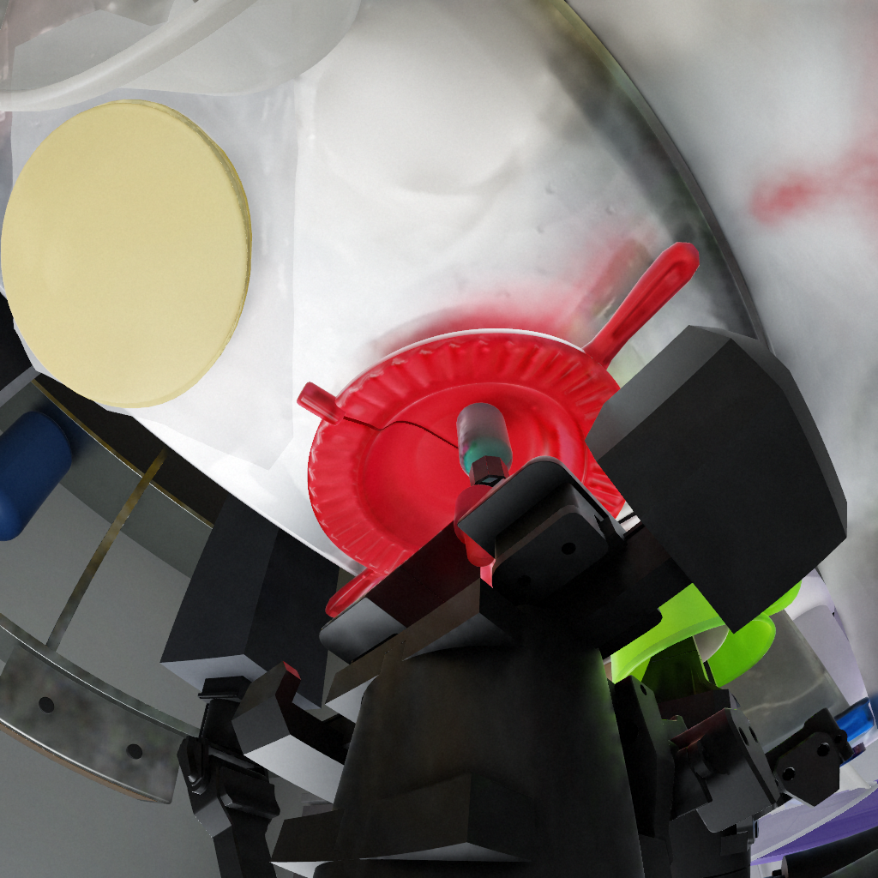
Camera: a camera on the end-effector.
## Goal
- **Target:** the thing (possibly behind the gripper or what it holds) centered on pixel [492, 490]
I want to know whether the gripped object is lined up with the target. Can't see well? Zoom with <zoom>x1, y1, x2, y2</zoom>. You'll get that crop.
<zoom>380, 450, 530, 600</zoom>
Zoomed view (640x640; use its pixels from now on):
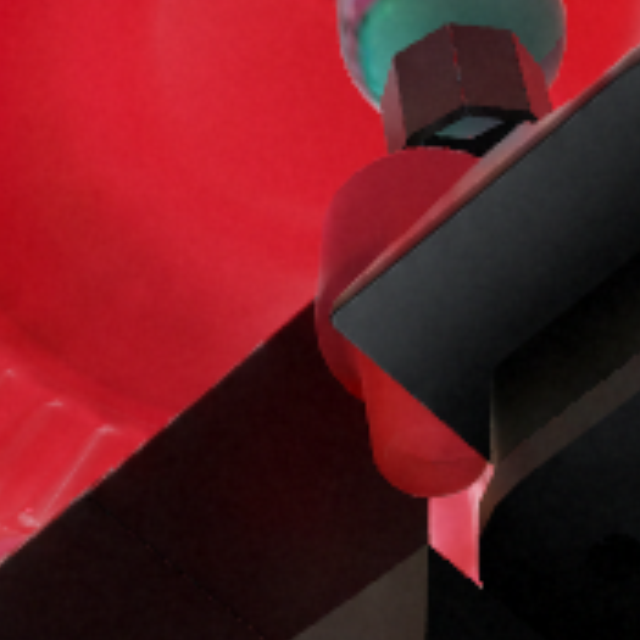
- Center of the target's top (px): [478, 171]
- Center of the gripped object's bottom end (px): [433, 237]
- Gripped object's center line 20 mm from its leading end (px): [439, 359]
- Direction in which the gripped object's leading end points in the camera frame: [0.06, -0.40, 0.91]
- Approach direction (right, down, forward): [-0.04, -0.56, 0.83]

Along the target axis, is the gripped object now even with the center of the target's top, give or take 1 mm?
No
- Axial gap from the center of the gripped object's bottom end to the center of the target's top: 0.006 m
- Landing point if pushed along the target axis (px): [427, 196]

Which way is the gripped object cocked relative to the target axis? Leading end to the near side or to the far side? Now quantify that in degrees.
Far side, 11°

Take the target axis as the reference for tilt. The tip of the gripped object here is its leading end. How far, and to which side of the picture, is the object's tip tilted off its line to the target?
3° to the right

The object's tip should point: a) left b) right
a

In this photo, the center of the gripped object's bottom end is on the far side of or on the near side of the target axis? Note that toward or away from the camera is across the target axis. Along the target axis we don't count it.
Far side
